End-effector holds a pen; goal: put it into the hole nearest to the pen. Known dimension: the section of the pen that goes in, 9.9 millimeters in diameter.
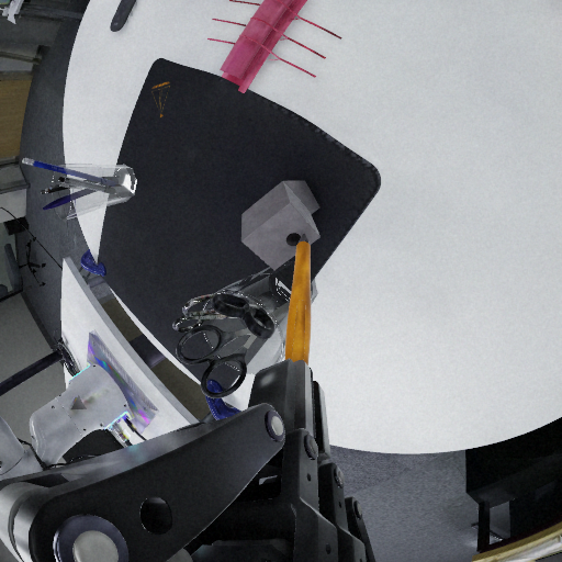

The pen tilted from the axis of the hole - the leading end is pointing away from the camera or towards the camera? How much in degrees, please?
5° away
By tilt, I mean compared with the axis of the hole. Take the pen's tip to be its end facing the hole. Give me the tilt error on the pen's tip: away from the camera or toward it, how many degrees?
Away from the camera, 5°
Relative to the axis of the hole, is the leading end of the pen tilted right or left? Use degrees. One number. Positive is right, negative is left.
10
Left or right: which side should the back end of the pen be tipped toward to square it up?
Right
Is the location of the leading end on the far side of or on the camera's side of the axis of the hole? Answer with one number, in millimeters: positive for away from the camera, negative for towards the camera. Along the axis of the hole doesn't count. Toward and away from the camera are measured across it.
-2
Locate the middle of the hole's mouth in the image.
(293, 239)
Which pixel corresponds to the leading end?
(304, 234)
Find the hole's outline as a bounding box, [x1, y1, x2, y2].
[286, 233, 301, 246]
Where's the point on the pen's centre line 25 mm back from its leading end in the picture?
(303, 252)
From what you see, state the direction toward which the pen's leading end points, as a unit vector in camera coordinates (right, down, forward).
[0.09, -0.61, 0.78]
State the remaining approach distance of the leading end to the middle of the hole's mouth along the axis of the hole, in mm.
0 mm
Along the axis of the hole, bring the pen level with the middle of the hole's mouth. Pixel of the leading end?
(303, 234)
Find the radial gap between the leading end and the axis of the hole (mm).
9
